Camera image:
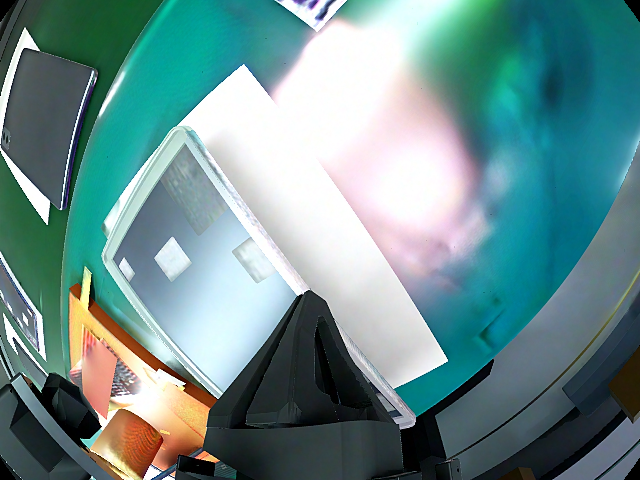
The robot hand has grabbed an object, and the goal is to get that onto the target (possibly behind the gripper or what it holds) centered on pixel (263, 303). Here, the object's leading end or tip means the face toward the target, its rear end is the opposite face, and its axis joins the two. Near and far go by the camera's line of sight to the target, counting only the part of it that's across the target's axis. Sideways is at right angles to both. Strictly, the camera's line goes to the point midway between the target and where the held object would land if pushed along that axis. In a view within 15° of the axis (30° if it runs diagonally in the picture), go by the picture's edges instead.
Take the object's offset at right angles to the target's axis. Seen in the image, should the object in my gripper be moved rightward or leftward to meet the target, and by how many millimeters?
Rightward, 5.6 mm

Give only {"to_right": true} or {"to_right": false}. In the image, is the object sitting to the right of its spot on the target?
{"to_right": false}

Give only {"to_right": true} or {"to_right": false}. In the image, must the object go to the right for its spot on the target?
{"to_right": true}

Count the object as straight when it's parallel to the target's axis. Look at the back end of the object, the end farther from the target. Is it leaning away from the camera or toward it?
Away

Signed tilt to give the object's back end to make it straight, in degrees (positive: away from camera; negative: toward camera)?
-10°

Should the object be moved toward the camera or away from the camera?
toward the camera

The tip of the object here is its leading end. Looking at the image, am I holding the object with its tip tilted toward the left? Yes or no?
No
